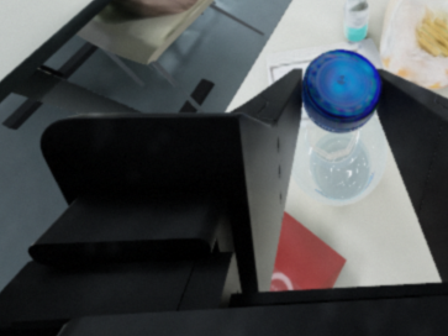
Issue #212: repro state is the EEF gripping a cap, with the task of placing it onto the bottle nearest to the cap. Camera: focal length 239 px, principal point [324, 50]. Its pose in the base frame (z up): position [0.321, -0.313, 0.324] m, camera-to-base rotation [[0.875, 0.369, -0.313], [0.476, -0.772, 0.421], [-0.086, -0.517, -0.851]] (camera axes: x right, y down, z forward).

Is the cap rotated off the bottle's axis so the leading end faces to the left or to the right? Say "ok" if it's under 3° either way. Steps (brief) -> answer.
Leading end at [338, 96]
10 mm back along its center line: [341, 87]
If it were straight, that would be at [337, 88]
The difference has a component of 3.8 px to the right
At about 2.44 px/mm, that's 3.8 / 2.44 = 1.6 mm
Its upper end leans asin(1.6 / 10) = 9° that way, so its leading end points to the left
Final answer: left
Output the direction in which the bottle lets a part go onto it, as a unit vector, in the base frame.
[0.00, 0.00, -1.00]
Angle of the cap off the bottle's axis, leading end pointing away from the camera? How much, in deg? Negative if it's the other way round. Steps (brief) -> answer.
Leading end at [338, 96]
10 mm back along its center line: [341, 87]
If it were straight, that would be at [337, 88]
The difference has a component of 0.4 px further from the camera
At about 2.29 px/mm, that's 0.4 / 2.29 = 0.2 mm
Its upper end leans asin(0.2 / 10) = 1° that way, so its leading end points nearer to the camera
Final answer: -1
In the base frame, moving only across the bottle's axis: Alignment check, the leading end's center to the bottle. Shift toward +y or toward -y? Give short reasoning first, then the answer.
Move to the right ≈ -5.8 mm, along [0.80, 0.60, 0.00]
Move further from the camera ≈ -6.9 mm, along [-0.60, 0.80, 0.00]
y: -5.8 × 0.6 + -6.9 × 0.8 = -9.0 mm
Final answer: -y
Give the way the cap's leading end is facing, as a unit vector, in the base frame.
[-0.11, -0.11, -0.99]
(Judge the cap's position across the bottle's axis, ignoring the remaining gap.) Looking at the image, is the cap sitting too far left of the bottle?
No
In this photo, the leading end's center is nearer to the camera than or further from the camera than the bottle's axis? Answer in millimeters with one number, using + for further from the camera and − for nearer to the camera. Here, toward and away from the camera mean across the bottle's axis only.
6.9
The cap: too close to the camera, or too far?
Too far
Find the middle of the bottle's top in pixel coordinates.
[331, 128]
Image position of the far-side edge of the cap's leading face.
[332, 65]
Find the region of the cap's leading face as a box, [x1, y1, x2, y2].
[302, 65, 374, 134]
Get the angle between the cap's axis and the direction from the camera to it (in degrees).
24
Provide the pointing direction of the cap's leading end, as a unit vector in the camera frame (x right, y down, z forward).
[-0.07, 0.55, 0.83]
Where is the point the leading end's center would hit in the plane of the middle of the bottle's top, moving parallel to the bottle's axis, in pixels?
[340, 113]
